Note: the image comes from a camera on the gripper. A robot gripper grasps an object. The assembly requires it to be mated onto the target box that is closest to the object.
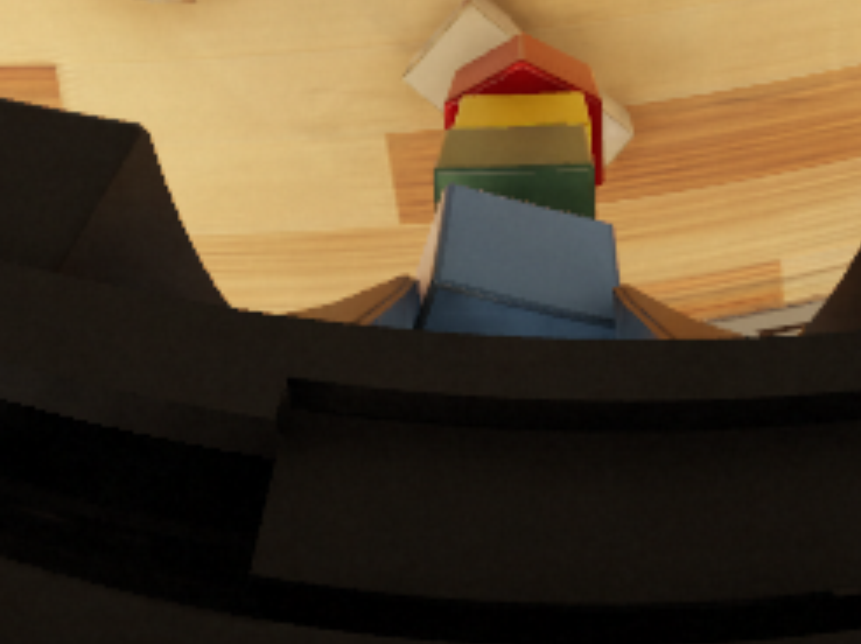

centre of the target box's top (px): (516, 239)
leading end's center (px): (505, 270)
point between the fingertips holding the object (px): (506, 302)
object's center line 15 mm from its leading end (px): (502, 325)
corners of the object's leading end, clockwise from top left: (447, 178), (616, 221), (559, 350), (401, 311)
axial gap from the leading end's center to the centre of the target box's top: 13.7 mm
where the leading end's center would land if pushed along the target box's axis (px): (507, 241)
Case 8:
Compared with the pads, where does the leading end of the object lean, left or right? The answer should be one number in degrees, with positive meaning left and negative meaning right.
0
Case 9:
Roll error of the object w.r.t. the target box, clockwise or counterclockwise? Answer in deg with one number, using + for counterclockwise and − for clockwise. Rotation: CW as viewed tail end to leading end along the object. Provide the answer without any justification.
-19
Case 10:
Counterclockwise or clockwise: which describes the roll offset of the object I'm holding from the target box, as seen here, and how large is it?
Clockwise, 19°.
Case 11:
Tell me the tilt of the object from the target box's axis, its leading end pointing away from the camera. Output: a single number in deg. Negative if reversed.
-14
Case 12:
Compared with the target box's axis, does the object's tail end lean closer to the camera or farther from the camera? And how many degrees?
farther, 14 degrees
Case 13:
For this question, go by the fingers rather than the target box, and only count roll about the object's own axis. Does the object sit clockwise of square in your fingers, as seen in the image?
Yes
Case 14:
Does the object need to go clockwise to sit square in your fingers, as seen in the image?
No
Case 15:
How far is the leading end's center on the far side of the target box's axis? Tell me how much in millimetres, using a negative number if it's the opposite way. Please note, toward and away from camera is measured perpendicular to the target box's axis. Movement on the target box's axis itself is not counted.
0.5
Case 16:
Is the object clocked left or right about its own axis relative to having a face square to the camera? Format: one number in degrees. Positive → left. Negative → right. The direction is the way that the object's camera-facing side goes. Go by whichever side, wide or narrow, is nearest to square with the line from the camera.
-14
